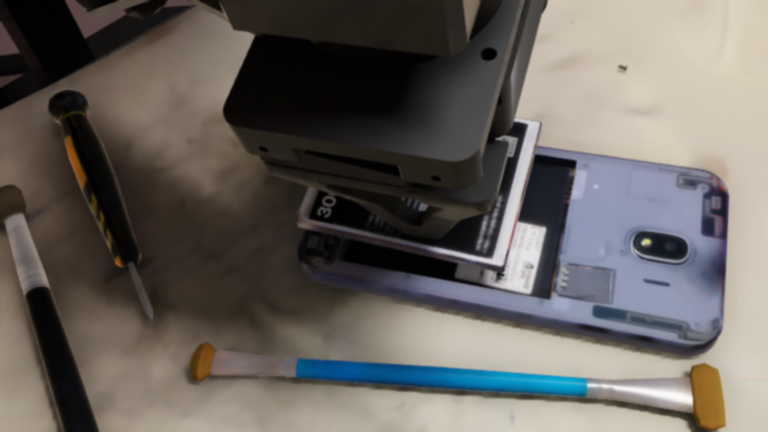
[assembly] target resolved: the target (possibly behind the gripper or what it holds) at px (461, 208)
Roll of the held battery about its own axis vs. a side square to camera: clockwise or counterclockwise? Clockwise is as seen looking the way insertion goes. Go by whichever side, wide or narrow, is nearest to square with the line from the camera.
clockwise
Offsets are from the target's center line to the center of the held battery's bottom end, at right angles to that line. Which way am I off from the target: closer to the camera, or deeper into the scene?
Deeper into the scene.
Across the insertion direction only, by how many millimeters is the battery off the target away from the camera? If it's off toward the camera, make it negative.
+7 mm
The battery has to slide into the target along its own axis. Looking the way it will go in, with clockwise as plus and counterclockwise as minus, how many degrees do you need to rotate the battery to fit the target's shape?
-2°
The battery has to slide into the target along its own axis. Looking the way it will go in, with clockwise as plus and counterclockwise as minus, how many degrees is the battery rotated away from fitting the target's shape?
+2°
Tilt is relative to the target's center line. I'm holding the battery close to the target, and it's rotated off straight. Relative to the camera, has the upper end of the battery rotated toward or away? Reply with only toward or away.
toward
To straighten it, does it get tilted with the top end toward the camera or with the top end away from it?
Top away
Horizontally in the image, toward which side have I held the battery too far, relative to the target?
The left.
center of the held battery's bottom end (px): (420, 177)
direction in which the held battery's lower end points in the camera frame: [0.13, 0.46, 0.88]
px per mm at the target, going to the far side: 2.1
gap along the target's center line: 12 mm
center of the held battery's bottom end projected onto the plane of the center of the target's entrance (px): (422, 196)
